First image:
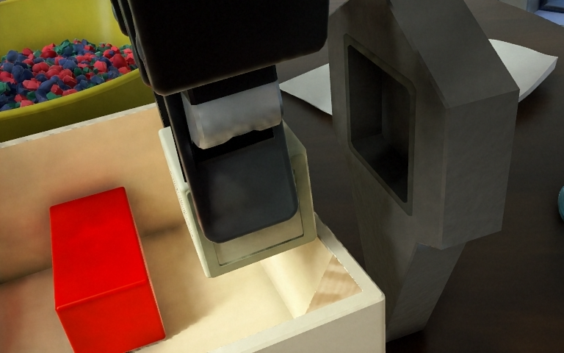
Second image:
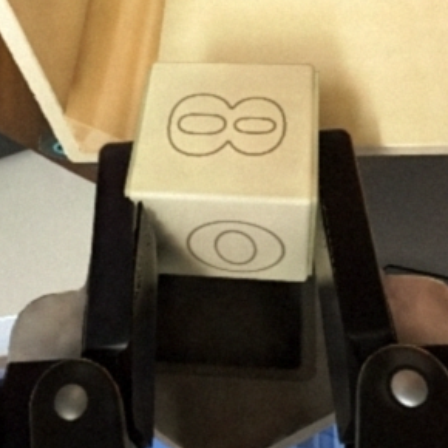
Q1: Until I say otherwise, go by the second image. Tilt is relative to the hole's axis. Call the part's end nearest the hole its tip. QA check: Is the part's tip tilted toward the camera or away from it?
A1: The tip is tilted 3° toward the camera.
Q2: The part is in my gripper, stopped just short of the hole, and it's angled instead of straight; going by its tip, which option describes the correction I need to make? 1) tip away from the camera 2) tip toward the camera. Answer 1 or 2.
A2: 1
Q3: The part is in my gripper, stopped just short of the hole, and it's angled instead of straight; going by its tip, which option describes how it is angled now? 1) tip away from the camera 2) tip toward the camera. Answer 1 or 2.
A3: 2
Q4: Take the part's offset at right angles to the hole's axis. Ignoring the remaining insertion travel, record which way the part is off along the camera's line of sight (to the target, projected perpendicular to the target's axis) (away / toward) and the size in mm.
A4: Away, 8 mm
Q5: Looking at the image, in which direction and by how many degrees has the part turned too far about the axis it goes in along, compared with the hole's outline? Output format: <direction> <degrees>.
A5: clockwise 2
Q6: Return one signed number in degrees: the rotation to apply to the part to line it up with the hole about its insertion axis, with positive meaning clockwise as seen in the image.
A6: -2
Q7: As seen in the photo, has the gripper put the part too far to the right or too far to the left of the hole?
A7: It has put it too far to the right.
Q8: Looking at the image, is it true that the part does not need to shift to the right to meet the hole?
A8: Yes
